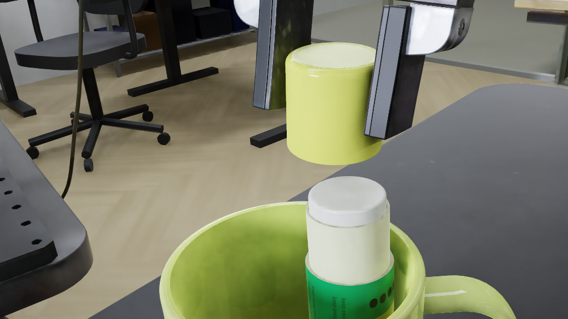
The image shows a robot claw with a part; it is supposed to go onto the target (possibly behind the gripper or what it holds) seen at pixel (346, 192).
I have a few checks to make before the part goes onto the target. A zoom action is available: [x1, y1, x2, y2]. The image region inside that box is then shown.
[240, 30, 490, 280]
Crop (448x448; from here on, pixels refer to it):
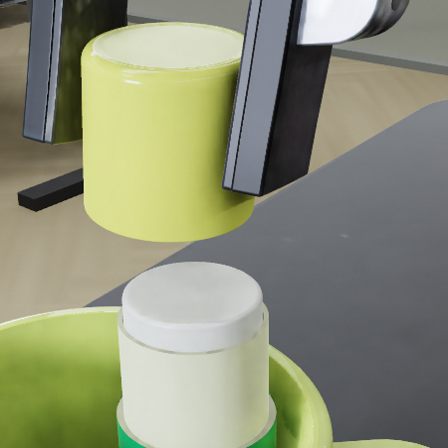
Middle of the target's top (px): (191, 290)
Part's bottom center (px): (168, 202)
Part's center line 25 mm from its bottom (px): (170, 71)
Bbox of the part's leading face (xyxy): [84, 167, 253, 242]
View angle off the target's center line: 62°
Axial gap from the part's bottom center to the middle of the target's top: 13.0 mm
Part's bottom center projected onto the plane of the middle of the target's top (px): (170, 265)
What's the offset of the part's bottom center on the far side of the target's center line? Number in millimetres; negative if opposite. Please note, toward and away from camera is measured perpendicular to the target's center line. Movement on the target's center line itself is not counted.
+10.0
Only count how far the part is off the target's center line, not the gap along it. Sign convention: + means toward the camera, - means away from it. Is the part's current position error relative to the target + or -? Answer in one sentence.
The error is -.
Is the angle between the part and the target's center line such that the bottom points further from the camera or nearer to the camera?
Further
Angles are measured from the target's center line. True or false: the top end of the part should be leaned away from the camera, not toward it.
True
